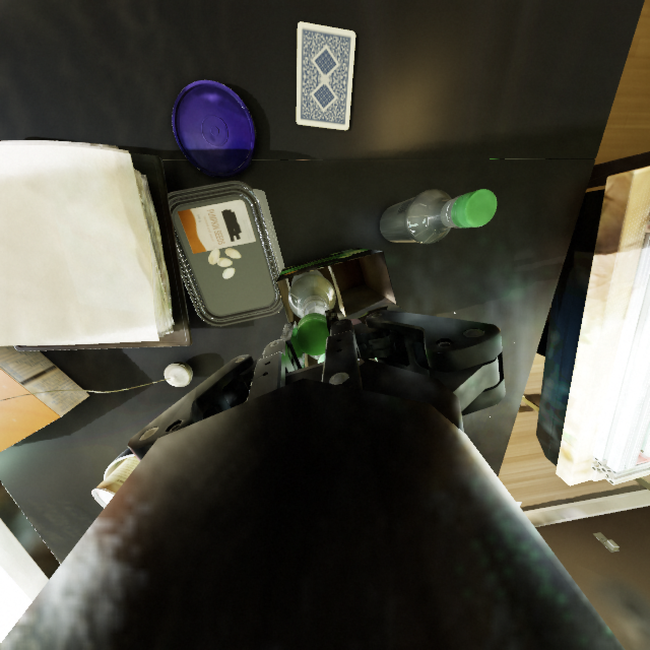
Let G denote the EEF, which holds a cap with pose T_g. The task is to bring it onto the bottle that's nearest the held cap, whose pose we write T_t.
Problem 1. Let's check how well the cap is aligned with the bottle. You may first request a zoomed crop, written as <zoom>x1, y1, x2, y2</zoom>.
<zoom>250, 280, 360, 390</zoom>
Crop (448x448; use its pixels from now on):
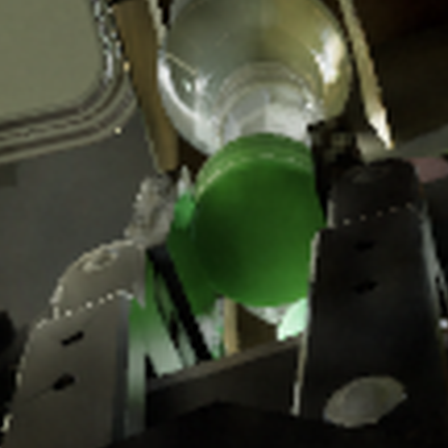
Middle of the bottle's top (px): (276, 152)
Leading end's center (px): (265, 199)
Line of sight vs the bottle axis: 18 degrees
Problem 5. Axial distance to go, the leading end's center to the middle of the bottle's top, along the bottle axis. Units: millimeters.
Can't tell exactly from this far: about 15 to 34 mm. A closer look would help.
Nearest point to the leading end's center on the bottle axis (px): (285, 188)
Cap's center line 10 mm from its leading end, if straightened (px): (269, 220)
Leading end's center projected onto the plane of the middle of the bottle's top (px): (258, 163)
